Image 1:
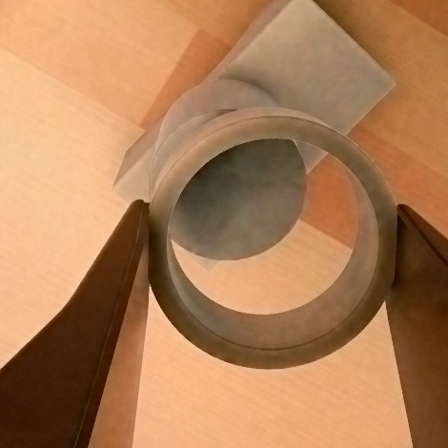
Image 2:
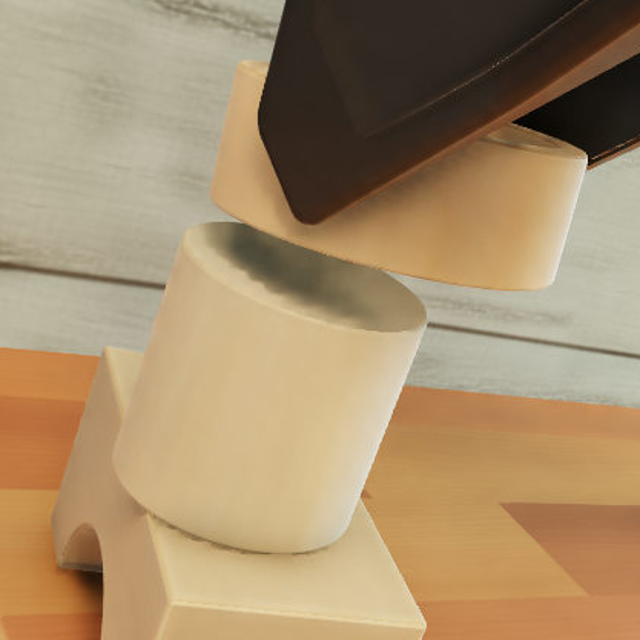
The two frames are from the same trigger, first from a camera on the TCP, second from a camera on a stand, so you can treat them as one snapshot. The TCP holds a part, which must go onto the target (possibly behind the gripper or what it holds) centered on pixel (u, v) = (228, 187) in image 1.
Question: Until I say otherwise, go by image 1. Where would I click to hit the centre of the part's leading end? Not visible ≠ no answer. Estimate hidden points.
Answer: (264, 221)
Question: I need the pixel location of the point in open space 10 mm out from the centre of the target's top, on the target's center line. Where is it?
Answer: (229, 206)
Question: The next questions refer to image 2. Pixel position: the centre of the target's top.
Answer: (309, 273)
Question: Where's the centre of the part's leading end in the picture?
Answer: (384, 236)
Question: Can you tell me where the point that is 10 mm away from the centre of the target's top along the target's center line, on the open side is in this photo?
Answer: (338, 191)
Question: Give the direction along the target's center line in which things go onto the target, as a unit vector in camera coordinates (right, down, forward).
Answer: [-0.36, 0.88, 0.30]
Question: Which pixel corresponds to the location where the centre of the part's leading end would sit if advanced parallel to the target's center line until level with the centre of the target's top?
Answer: (366, 283)
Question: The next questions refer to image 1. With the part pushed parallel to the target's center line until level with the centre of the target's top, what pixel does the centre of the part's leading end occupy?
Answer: (262, 209)
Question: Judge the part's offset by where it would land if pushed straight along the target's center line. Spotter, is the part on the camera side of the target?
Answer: No
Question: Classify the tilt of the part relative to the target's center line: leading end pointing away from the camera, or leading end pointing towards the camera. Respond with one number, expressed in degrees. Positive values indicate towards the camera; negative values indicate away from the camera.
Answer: -7.4
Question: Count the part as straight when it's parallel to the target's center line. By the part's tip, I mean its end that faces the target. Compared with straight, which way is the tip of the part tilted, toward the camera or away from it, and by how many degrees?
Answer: Away from the camera, 7.4°
